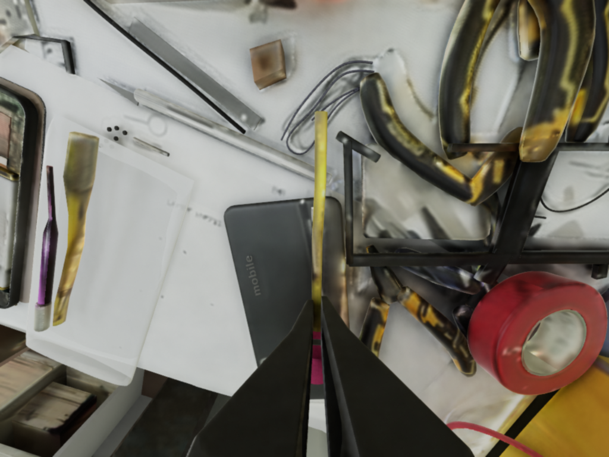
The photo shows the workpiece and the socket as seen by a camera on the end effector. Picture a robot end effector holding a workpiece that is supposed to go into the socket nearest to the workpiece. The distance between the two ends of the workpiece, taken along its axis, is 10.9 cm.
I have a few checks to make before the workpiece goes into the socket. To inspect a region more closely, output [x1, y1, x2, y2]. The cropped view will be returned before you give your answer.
[260, 280, 360, 380]
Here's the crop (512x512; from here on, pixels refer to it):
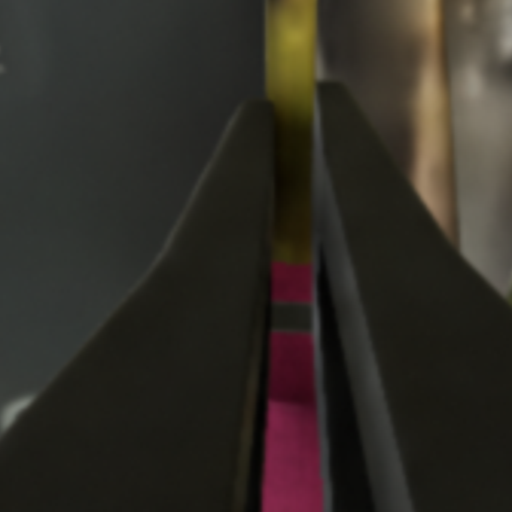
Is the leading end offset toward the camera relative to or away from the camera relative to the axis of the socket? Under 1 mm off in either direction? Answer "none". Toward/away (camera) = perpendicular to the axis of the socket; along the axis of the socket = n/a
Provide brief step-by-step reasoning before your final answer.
Leading end at (291, 257), socket at (292, 317)
Gap along the axis ≈ 8.2 mm
Pushed straight in, it lands at (289, 318)
Its miss has a component of 1.4 px toward the camera
Scale that way ≈ 7.21 px/mm
Offset = 1.4 / 7.21 = 0.2 mm
Final answer: none
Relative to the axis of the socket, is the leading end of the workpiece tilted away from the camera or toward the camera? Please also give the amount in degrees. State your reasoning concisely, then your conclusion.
If it were straight, the workpiece would be seen about 48° from end-on
It's seen about 45° from end-on
Its back end leans 48 - 45 = 3° toward the camera, so its leading end points away from the camera
Final answer: Away, 3°
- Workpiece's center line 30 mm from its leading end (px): (296, 21)
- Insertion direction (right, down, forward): [-0.01, 0.96, 0.26]
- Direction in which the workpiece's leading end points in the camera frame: [0.00, 0.95, 0.31]
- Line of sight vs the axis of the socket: 45°
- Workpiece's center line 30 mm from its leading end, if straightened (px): (297, 12)
